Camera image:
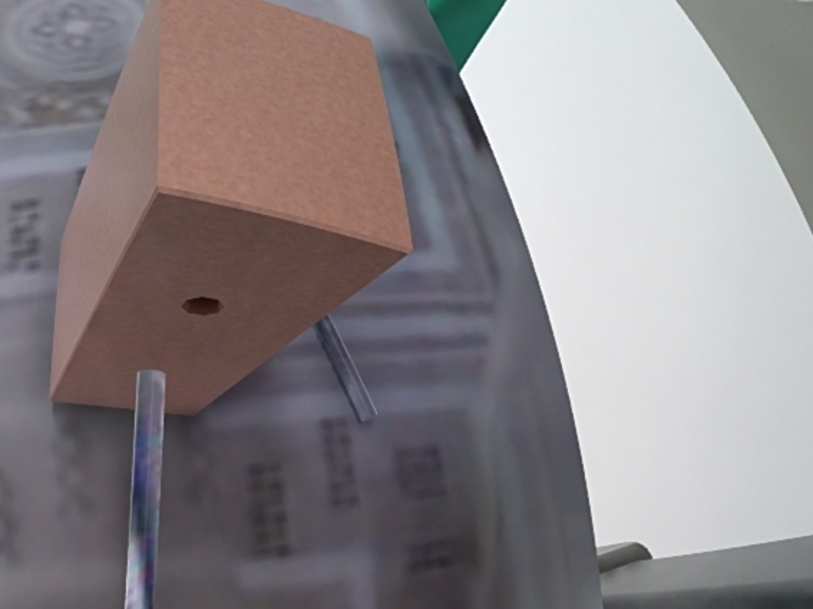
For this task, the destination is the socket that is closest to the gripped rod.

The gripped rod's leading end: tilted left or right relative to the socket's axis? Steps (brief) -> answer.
Leading end at [151, 373]
30 mm back along its center line: [142, 550]
If it were straight, that would be at [146, 550]
The difference has a component of 4.9 px left
At about 6.13 px/mm, that's 4.9 / 6.13 = 0.8 mm
Its rear end leans asin(0.8 / 30) = 2° that way, so its leading end points right
Answer: right
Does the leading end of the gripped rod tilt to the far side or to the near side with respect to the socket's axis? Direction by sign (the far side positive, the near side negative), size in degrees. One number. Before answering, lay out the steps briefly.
If it were straight, the gripped rod would be seen about 70° from end-on
It's seen about 75° from end-on
Its rear end leans 75 - 70 = 5° to the far side, so its leading end points to the near side
Answer: -5
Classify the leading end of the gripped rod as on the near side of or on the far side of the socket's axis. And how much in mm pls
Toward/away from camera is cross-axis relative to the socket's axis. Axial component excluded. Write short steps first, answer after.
Leading end at [151, 373], socket at [202, 306]
Gap along the axis ≈ 10.1 mm
Pushed straight in, it lands at [152, 319]
Its miss has a component of 13.8 px to the far side
Scale that way ≈ 2.46 px/mm
Offset = 13.8 / 2.46 = 5.6 mm
Answer: far side, 5.6 mm
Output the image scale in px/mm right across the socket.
6.0
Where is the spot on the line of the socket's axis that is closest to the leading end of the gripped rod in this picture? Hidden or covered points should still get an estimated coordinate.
[202, 362]
